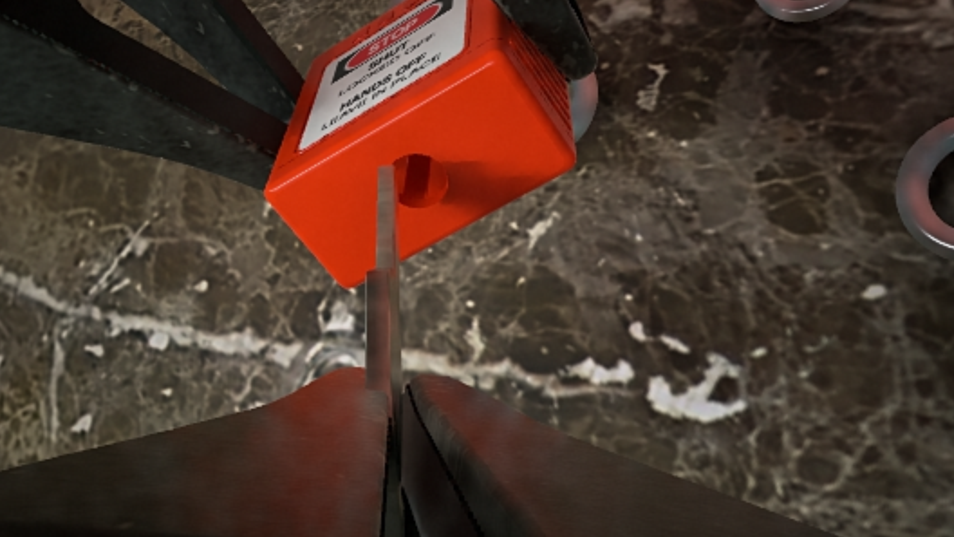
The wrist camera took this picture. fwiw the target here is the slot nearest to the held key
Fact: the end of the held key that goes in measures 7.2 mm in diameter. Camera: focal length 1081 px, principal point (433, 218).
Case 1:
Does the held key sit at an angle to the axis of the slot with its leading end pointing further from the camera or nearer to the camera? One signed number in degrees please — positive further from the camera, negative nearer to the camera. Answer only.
1

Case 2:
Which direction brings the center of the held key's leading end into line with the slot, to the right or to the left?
Right

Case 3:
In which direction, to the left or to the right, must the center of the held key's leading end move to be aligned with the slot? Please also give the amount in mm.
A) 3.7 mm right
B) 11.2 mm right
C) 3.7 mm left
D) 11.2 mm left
A

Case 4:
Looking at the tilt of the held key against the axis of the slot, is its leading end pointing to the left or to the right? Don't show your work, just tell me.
Left

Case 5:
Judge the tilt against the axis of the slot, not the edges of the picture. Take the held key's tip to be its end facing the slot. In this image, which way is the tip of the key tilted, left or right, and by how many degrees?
Left, 5 degrees

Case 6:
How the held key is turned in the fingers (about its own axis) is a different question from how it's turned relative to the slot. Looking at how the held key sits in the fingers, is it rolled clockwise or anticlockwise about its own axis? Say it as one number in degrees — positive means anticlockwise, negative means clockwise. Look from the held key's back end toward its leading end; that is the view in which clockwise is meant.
10
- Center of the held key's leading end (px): (388, 179)
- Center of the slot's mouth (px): (417, 181)
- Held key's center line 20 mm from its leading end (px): (388, 264)
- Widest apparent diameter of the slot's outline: 62 px
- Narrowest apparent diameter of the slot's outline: 54 px
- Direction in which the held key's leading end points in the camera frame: [-0.03, -0.52, 0.86]
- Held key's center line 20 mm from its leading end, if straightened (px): (373, 265)
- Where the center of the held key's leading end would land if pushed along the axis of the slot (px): (391, 166)
